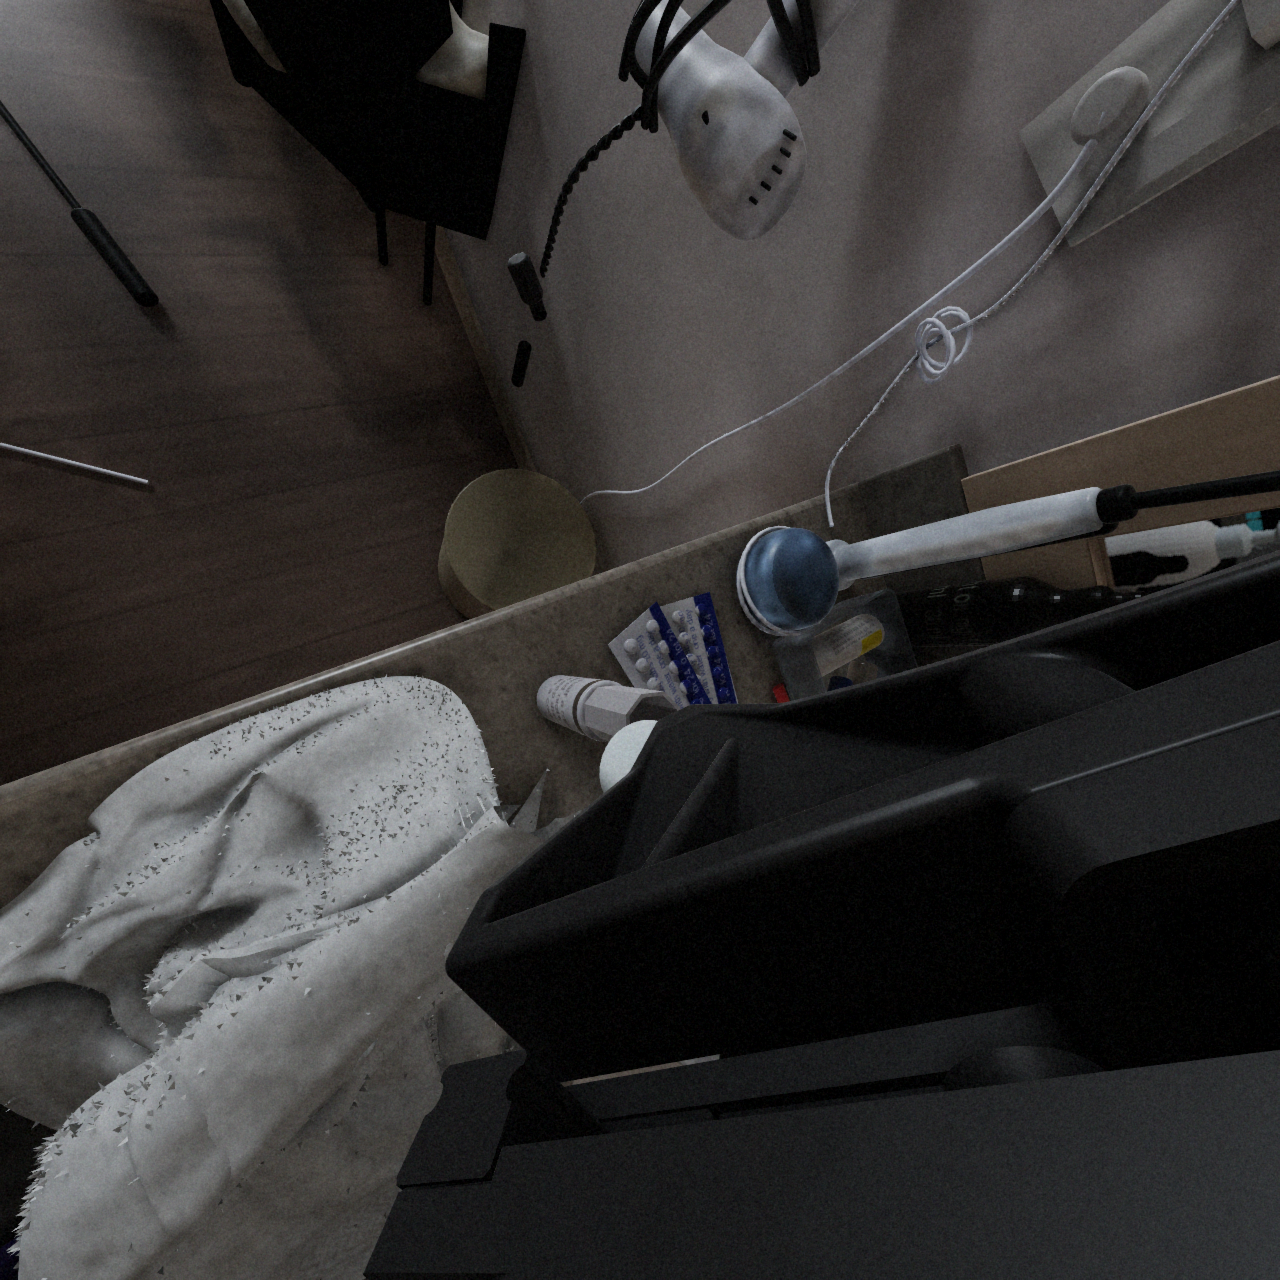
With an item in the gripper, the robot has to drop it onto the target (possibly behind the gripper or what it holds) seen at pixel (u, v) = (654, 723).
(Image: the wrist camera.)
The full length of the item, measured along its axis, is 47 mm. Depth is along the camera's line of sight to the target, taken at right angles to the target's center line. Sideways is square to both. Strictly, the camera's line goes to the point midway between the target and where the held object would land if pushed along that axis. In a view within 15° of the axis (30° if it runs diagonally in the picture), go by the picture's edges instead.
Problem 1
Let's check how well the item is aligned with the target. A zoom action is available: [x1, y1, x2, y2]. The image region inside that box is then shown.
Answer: [500, 630, 770, 900]
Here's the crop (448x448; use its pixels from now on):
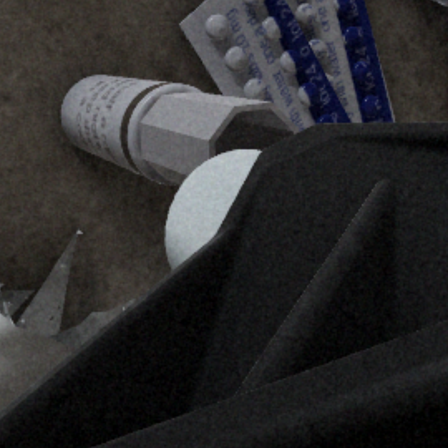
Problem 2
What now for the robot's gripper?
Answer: Move the item 0.015 m up in the image and 0.011 m away from the camera. Then push it straight on.
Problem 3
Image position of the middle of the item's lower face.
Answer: (235, 227)
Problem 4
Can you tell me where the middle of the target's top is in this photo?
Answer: (256, 155)
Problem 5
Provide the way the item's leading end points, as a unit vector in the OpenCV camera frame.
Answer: [-0.43, 0.03, 0.90]
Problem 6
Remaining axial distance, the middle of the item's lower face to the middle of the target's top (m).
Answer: 0.020 m
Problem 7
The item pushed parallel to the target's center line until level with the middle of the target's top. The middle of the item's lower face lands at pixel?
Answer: (191, 206)
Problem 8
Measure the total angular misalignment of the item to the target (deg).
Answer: 2 degrees
